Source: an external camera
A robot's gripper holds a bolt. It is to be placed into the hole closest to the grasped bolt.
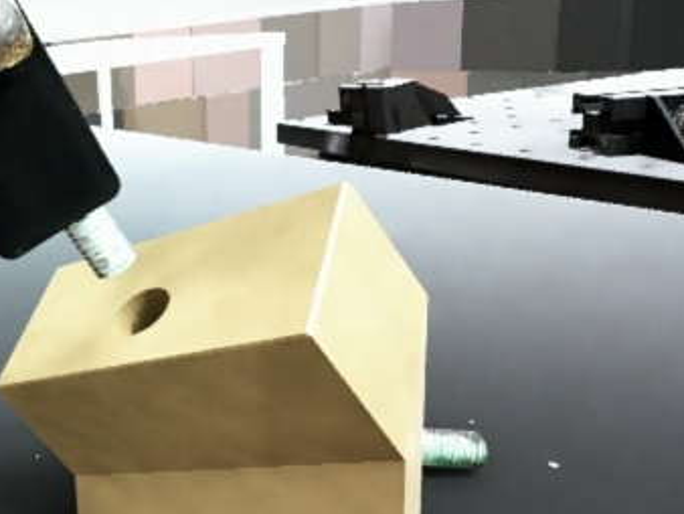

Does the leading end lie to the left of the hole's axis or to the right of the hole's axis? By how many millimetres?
1.9 mm right
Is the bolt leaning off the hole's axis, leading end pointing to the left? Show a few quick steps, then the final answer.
Leading end at (115, 263)
10 mm back along its center line: (83, 217)
If it were straight, that would be at (80, 220)
The difference has a component of 4.5 px to the right
At about 6.24 px/mm, that's 4.5 / 6.24 = 0.7 mm
Its tail end leans asin(0.7 / 10) = 4° that way, so its leading end points to the left
Answer: Yes
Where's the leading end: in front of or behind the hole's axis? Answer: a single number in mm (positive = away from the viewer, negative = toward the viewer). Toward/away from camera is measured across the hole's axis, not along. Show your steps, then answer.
Leading end at (115, 263), hole at (140, 311)
Gap along the axis ≈ 9.6 mm
Pushed straight in, it lands at (148, 303)
Its miss has a component of 1.3 px away from the viewer
Scale that way ≈ 3.06 px/mm
Offset = 1.3 / 3.06 = 0.4 mm
Answer: 0.4
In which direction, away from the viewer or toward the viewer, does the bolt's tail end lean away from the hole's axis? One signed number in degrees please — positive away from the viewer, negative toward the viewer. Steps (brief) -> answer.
If it were straight, the bolt would be seen about 63° from end-on
It's seen about 66° from end-on
Its tail end leans 66 - 63 = 3° away from the viewer, so its leading end points toward the viewer
Answer: 3
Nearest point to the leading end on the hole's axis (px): (107, 271)
